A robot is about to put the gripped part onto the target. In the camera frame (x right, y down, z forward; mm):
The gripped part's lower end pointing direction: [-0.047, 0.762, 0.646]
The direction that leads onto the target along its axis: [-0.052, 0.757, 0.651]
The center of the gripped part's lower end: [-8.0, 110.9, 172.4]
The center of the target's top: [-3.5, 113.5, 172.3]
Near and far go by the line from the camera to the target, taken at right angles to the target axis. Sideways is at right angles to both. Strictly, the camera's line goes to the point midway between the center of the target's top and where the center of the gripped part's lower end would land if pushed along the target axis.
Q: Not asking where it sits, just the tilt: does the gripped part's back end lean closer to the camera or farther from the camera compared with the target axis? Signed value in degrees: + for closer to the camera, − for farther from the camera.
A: -0.3
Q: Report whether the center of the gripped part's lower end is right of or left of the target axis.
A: left
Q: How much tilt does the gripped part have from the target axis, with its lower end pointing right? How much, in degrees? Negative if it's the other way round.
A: 0.4
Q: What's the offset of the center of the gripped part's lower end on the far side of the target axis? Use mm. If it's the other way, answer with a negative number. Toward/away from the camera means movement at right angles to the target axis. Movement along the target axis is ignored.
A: 1.4
